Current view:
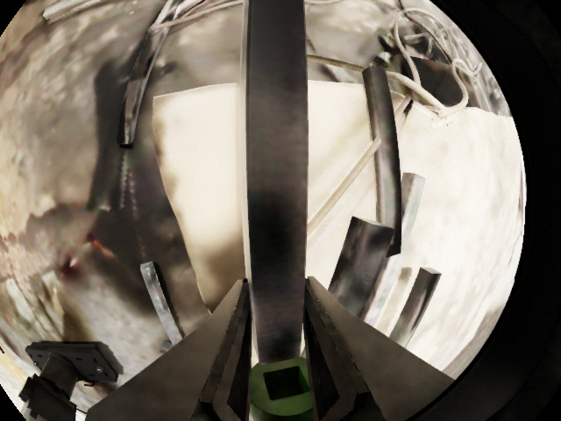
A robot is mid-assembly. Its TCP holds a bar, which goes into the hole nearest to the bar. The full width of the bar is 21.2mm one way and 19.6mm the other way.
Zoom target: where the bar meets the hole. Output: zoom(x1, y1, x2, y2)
zoom(200, 181, 440, 421)
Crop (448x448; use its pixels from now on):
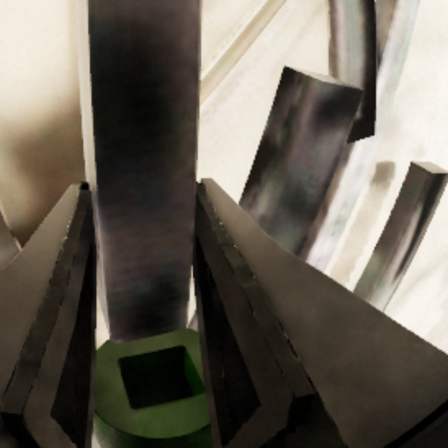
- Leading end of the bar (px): (141, 311)
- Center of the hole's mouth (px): (160, 376)
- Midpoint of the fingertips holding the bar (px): (142, 201)
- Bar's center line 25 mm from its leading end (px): (139, 247)
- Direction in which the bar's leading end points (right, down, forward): [0.01, 0.97, 0.24]
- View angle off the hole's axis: 34°
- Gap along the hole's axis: 21 mm
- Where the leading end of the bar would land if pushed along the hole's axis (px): (142, 353)

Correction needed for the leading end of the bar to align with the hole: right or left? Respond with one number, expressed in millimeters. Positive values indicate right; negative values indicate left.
5

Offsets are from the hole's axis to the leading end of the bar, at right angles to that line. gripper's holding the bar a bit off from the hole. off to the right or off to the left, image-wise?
to the left

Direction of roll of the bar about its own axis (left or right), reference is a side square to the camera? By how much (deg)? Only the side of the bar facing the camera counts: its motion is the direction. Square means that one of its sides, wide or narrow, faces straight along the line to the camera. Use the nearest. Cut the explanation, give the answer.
14° right

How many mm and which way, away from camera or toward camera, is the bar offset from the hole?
9 mm away from the camera.

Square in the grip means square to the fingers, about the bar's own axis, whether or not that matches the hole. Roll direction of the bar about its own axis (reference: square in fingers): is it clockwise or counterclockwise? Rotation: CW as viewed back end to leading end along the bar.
Counterclockwise

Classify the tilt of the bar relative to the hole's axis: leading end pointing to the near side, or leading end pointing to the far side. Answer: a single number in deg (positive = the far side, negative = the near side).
1

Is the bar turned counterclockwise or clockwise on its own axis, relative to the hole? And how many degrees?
1° counterclockwise
